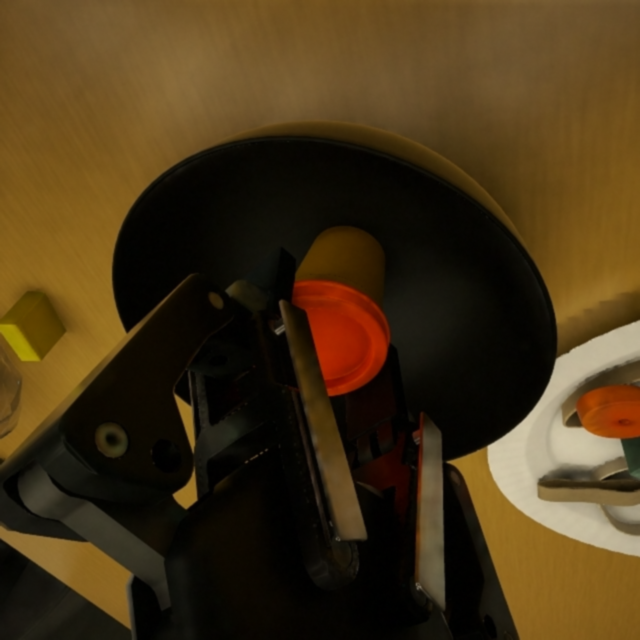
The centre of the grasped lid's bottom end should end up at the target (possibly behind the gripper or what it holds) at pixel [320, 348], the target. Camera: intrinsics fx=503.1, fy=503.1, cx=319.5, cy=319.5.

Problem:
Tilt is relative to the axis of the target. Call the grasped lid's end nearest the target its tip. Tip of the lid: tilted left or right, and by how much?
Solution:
Left by 11°
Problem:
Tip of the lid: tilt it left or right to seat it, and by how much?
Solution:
Right by 11°
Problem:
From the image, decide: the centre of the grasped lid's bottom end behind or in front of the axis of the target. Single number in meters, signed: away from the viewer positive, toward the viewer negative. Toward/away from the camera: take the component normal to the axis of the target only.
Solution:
-0.0182
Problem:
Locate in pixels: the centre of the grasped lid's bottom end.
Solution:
(316, 336)
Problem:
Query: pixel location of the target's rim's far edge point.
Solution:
(288, 455)
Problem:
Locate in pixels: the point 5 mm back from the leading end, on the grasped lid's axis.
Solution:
(316, 346)
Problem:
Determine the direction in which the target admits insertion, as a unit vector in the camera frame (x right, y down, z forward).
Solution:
[0.20, -0.67, 0.72]
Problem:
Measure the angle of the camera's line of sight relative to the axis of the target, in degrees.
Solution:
47
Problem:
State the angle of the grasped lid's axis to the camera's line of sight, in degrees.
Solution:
45
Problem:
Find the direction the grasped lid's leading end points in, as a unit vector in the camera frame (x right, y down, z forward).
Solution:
[0.01, -0.69, 0.73]
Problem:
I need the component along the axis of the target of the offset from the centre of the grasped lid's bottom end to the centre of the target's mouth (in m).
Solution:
0.0120
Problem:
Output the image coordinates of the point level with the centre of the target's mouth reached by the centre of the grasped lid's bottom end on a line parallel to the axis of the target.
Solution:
(323, 314)
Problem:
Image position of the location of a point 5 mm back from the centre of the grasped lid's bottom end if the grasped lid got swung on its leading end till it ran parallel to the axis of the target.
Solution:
(313, 346)
